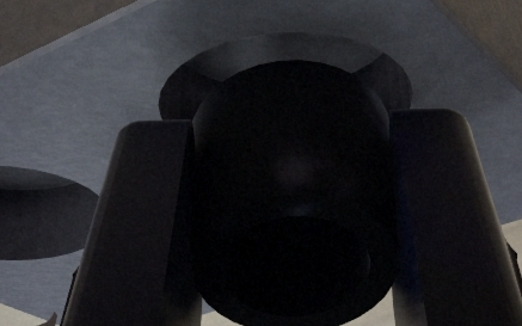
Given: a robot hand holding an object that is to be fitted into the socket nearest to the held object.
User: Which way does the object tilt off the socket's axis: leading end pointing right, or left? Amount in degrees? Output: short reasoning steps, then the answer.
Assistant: Leading end at [290, 139]
10 mm back along its center line: [293, 210]
If it were straight, that would be at [294, 229]
The difference has a component of 0.9 px left
At about 10.53 px/mm, that's 0.9 / 10.53 = 0.1 mm
Its rear end leans asin(0.1 / 10) = 1° that way, so its leading end points right
Answer: Right, 1 degree

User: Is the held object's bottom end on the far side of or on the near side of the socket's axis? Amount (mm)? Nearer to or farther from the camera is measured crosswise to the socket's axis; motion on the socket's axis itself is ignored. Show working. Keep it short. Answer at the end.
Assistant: Leading end at [290, 139], socket at [285, 105]
Gap along the axis ≈ 3.6 mm
Pushed straight in, it lands at [289, 108]
Its miss has a component of 3.2 px to the far side
Scale that way ≈ 5.04 px/mm
Offset = 3.2 / 5.04 = 0.6 mm
Answer: Far side, 0.6 mm

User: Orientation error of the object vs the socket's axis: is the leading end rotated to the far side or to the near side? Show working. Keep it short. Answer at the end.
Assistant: If it were straight, the object would be seen about 60° from end-on
It's seen about 42° from end-on
Its rear end leans 60 - 42 = 18° to the near side, so its leading end points to the far side
Answer: Far side

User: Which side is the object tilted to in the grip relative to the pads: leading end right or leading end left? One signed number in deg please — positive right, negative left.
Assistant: 0
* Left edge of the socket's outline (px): [158, 111]
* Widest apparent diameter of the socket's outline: 254 px
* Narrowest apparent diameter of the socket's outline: 132 px
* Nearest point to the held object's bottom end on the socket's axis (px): [287, 136]
